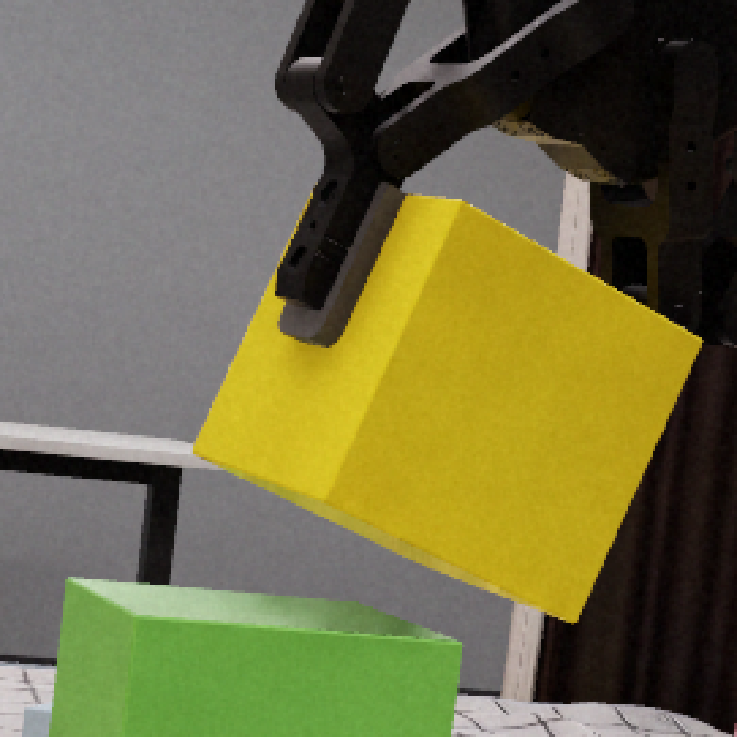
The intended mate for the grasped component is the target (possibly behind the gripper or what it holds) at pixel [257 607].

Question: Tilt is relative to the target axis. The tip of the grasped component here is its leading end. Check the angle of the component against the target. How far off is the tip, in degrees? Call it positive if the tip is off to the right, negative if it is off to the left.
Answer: -18°
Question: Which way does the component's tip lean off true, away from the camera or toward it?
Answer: Toward
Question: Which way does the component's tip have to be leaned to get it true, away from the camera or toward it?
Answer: Away
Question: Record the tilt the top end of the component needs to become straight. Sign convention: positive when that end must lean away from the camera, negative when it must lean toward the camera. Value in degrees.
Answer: -6°
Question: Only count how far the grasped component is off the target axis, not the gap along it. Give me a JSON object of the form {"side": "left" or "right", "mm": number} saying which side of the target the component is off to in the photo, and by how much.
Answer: {"side": "right", "mm": 25}
